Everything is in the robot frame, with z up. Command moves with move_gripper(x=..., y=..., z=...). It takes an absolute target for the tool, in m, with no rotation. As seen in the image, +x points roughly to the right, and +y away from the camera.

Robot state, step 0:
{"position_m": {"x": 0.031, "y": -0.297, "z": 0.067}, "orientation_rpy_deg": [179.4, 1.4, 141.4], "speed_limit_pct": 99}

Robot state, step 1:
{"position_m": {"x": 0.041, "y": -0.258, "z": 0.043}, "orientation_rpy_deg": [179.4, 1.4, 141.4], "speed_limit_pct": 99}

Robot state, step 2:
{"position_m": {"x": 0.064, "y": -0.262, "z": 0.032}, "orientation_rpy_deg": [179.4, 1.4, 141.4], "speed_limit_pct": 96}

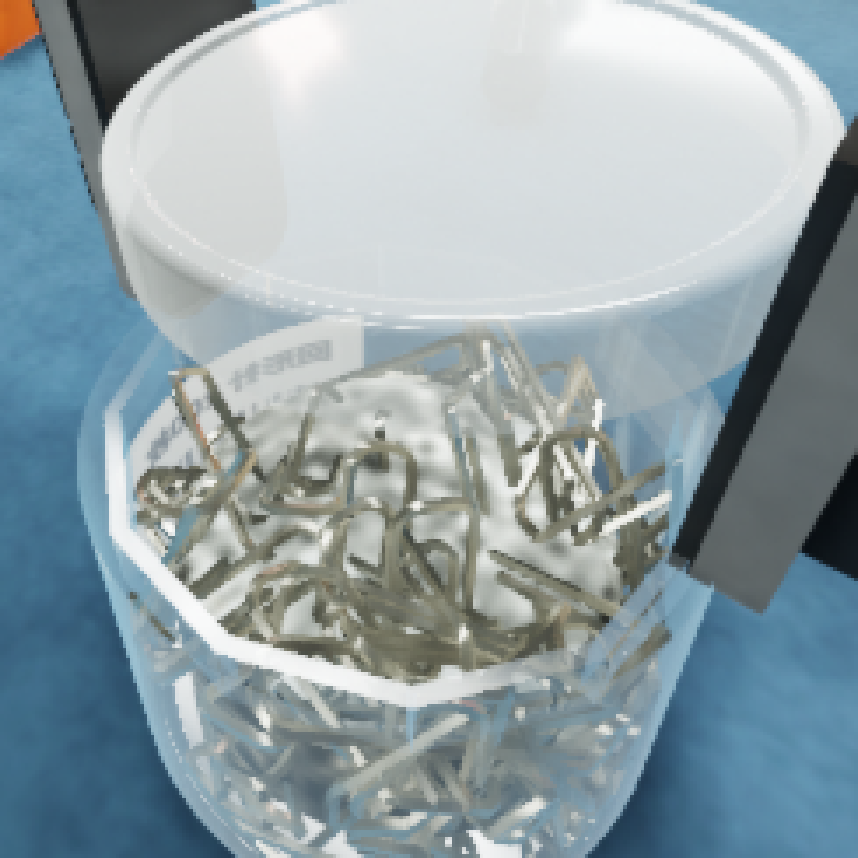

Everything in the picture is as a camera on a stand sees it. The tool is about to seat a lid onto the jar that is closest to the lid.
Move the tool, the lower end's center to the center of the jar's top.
move_gripper(x=0.058, y=-0.275, z=0.017)

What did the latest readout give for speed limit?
96%
